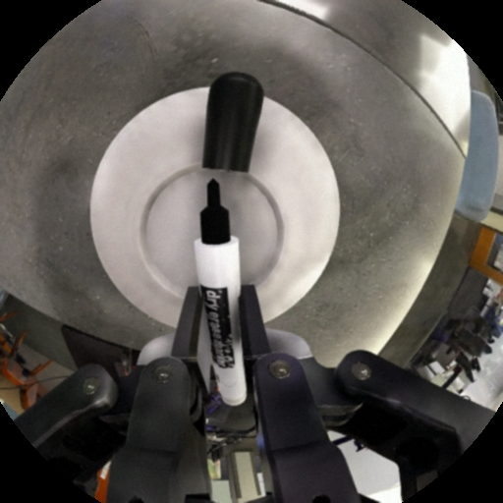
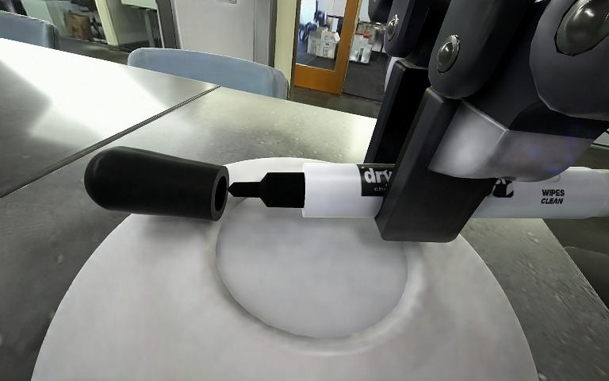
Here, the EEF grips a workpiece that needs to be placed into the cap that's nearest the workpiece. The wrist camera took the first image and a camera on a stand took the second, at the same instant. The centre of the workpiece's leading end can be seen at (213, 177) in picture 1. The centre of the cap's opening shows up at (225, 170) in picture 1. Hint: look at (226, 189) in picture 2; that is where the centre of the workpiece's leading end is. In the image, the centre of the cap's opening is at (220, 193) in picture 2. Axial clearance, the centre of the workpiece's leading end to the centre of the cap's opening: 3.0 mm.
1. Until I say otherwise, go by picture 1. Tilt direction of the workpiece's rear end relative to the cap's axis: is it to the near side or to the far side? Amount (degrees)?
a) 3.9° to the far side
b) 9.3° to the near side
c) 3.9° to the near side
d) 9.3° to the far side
c

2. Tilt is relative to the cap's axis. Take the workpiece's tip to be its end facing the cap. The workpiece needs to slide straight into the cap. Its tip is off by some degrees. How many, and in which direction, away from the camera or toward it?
3.9 degrees, away from the camera.

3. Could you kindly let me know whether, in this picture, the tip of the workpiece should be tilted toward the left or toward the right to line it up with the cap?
The tip should be tilted toward the right.

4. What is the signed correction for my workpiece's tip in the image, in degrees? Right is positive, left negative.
8.2°

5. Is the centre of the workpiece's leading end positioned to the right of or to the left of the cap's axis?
left

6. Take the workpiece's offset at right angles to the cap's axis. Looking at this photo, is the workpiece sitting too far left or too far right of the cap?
It's sitting too far left.

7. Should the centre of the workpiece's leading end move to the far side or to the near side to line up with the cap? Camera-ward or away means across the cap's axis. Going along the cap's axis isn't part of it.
far side

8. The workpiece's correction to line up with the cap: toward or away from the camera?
Away
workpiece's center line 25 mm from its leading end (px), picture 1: (217, 251)
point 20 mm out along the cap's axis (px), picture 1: (219, 225)
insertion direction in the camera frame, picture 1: [0.14, -0.92, -0.37]
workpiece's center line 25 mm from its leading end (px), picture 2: (317, 190)
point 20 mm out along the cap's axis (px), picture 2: (288, 203)
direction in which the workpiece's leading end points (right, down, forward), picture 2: [-1.00, -0.01, -0.10]
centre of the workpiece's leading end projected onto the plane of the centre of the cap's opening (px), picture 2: (215, 187)
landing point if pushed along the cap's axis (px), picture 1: (214, 168)

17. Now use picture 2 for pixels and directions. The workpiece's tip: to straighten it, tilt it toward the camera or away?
Away, by 3.9°.

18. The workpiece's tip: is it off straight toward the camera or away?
Toward, by 3.9°.
